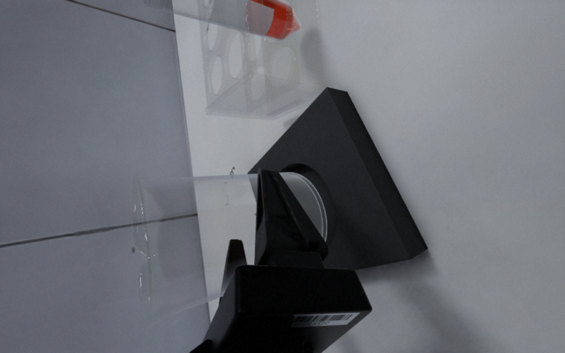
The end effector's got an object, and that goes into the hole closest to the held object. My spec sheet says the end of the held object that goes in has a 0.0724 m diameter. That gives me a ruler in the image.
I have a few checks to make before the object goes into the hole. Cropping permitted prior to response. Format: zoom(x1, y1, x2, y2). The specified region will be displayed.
zoom(100, 43, 410, 353)
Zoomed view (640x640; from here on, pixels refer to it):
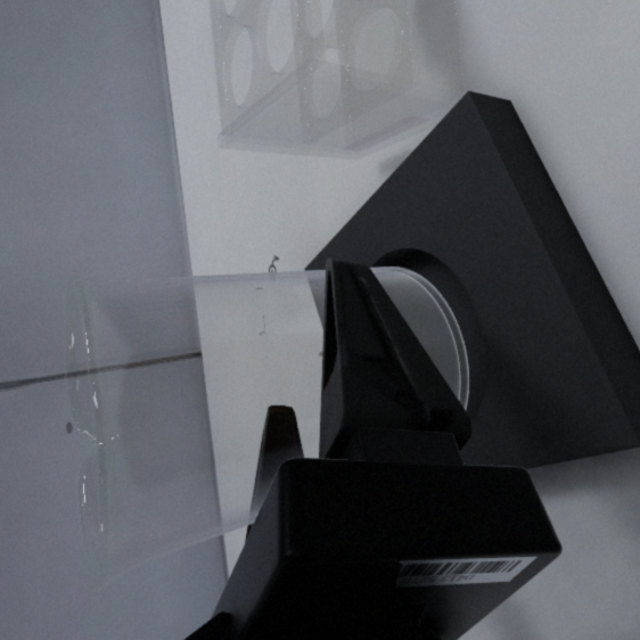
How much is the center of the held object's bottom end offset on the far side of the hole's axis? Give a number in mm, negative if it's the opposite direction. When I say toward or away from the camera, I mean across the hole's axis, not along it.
-4.1
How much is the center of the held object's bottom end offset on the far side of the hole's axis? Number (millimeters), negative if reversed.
-4.1
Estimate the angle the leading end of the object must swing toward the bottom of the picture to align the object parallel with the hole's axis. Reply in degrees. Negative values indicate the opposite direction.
-2
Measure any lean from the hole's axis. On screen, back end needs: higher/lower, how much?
Lower, 2°
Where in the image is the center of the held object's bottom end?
x=403, y=360
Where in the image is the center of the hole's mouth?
x=409, y=345
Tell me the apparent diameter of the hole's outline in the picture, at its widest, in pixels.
199 px
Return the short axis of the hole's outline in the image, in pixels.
128 px
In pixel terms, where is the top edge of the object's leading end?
x=385, y=272
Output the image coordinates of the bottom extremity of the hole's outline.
x=433, y=444
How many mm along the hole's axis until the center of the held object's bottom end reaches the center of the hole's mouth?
8.2 mm
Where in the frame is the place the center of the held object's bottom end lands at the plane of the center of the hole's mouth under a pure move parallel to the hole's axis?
x=419, y=356
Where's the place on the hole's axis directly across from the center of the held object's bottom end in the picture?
x=394, y=348
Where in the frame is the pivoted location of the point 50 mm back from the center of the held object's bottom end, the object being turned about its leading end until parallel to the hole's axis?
x=285, y=388
